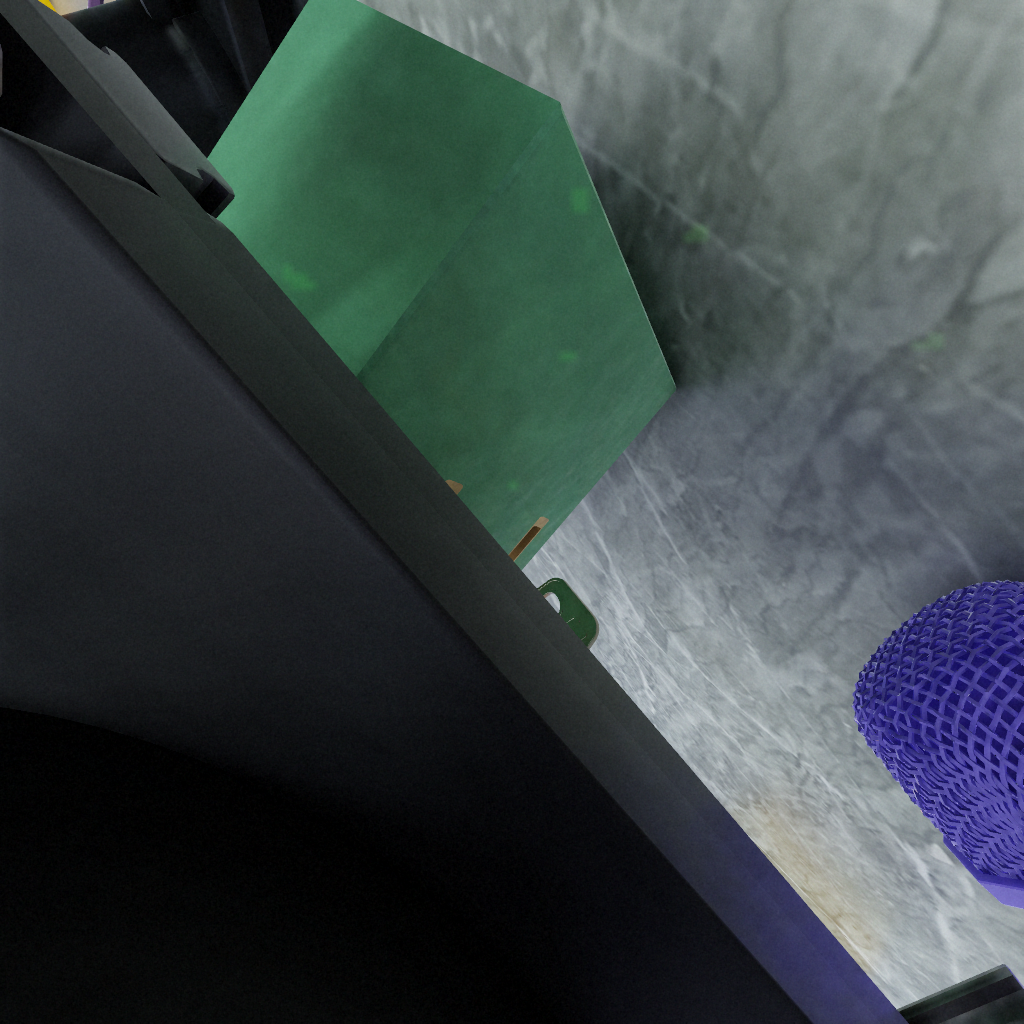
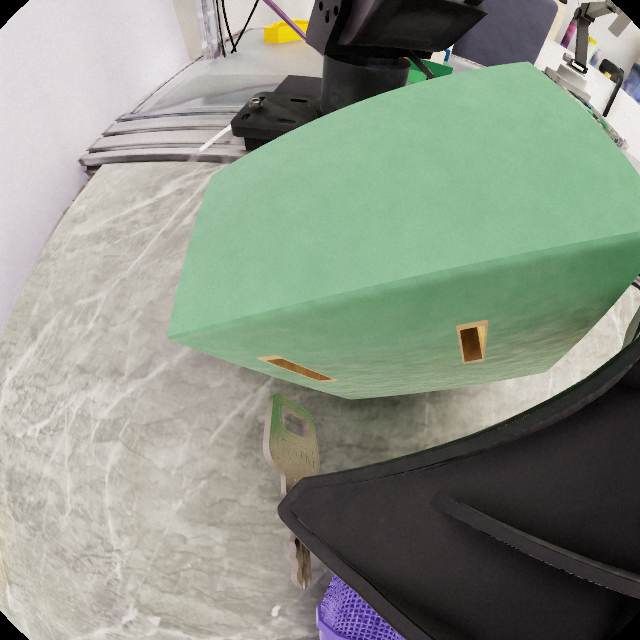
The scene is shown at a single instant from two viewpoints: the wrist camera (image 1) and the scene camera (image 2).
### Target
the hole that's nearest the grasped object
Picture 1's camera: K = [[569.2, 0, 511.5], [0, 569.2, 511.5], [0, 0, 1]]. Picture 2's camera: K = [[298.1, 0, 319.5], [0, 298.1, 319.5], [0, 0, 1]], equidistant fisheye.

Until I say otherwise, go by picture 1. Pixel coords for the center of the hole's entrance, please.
(502, 568)
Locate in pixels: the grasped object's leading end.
(527, 596)
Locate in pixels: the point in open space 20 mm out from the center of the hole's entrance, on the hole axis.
(554, 621)
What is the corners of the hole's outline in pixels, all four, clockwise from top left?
(534, 525), (541, 528), (473, 608), (463, 608)
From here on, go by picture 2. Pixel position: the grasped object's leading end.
(292, 403)
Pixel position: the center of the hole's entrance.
(303, 371)
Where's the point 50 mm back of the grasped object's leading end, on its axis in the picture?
(302, 583)
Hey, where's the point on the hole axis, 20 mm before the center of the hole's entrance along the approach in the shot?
(301, 439)
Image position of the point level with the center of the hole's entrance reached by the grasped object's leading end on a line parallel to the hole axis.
(293, 371)
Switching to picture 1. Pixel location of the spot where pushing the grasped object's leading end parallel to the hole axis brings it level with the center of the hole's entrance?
(503, 572)
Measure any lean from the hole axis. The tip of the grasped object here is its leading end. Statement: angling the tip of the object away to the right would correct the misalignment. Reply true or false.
false
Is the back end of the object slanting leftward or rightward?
It slants leftward.
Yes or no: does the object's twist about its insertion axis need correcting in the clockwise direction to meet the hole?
No
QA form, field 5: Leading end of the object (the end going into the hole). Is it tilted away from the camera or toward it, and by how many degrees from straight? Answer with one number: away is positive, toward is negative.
9°
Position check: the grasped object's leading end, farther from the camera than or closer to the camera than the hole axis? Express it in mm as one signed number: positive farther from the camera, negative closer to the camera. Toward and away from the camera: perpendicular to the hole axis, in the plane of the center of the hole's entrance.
3
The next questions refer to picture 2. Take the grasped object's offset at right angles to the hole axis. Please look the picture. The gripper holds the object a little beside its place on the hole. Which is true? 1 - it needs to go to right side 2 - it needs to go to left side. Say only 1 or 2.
1
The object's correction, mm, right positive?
3 mm
